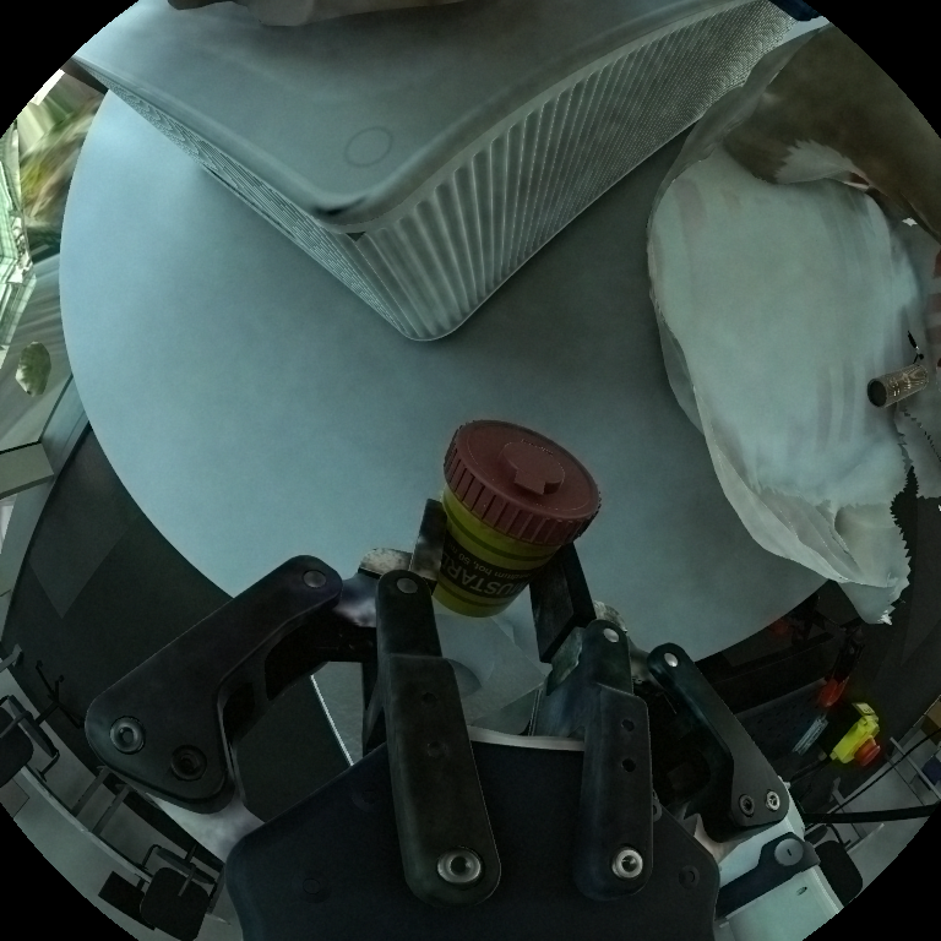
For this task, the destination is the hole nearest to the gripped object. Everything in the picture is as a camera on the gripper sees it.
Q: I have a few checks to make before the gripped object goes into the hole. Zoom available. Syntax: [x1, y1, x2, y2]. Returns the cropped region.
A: [230, 360, 710, 840]
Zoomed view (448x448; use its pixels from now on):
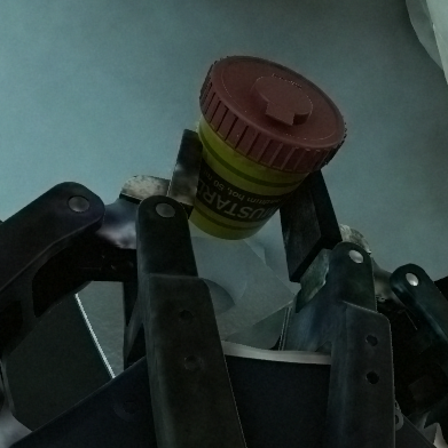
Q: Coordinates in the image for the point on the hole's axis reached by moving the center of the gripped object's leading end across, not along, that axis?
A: (199, 219)
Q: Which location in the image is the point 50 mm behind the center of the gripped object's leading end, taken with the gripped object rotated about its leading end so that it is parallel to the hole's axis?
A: (236, 90)
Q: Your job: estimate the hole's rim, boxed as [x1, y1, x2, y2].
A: [143, 236, 246, 318]
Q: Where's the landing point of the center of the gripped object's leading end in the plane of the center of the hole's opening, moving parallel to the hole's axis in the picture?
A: (214, 257)
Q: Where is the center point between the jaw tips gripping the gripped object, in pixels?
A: (243, 170)
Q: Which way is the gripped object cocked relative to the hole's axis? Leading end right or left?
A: left
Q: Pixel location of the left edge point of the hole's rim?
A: (143, 267)
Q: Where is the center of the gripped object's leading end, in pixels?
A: (222, 202)
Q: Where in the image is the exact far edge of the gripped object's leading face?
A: (225, 170)
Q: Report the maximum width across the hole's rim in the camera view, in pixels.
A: 104 px
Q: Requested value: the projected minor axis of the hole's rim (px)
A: 81 px
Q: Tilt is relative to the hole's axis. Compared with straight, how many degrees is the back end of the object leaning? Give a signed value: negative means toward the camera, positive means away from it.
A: -5°
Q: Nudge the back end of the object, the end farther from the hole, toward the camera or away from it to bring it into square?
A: Away from it
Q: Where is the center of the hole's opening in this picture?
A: (195, 274)
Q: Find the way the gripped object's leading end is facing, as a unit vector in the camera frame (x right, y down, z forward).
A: [-0.35, 0.78, 0.52]
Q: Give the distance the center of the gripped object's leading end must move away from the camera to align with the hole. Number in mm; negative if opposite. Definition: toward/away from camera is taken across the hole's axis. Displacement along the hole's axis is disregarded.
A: -11.0
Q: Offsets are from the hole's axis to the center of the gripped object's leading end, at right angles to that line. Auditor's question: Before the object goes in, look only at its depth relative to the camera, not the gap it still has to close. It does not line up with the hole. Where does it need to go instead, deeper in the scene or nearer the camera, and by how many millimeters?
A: Nearer the camera, 11.0 mm
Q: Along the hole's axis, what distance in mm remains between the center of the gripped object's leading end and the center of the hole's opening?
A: 36.6 mm
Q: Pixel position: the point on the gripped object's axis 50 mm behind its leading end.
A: (276, 106)
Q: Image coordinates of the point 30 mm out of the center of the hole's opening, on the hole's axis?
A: (198, 231)
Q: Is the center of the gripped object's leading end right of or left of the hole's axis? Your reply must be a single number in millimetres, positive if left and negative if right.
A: -7.9
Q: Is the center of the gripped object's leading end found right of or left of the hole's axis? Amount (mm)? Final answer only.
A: right, 7.9 mm
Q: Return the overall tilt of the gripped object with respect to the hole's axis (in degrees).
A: 16 deg
